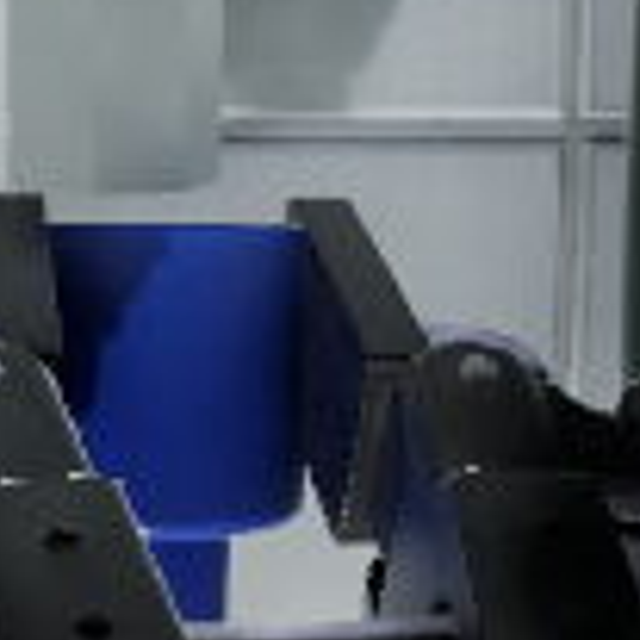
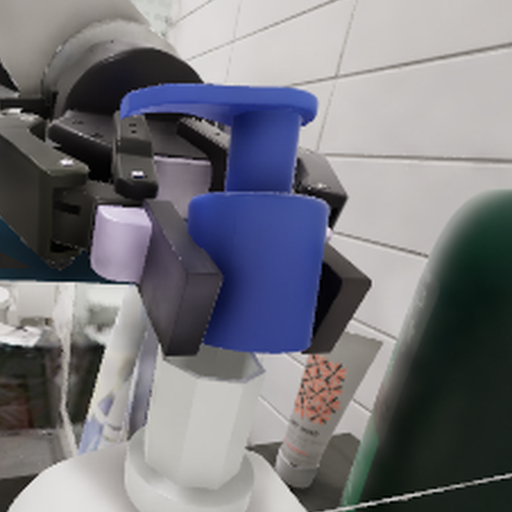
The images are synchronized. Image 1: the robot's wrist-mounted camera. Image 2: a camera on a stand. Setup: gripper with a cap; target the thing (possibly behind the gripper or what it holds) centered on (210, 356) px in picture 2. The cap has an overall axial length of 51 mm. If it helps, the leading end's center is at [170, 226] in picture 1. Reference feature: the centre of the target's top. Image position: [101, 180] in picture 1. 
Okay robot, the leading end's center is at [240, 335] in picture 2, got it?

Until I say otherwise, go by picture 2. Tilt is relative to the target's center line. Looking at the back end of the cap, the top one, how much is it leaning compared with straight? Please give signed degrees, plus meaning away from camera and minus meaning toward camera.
+7.9°
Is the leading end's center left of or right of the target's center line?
right
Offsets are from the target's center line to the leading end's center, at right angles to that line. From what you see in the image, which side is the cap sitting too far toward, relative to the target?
The right
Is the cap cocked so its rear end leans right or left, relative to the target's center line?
left
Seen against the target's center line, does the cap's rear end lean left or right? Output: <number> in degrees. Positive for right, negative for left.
-6.0
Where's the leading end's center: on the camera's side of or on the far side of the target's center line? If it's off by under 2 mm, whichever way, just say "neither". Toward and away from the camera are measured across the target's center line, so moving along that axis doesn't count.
far side
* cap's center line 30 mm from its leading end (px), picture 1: [165, 506]
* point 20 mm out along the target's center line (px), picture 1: [98, 363]
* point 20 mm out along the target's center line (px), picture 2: [228, 273]
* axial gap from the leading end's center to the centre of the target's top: 4.8 mm
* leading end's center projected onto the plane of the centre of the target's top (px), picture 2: [236, 353]
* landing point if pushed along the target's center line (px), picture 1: [171, 181]
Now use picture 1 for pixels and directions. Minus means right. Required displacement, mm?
7.4 mm
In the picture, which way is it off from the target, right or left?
right
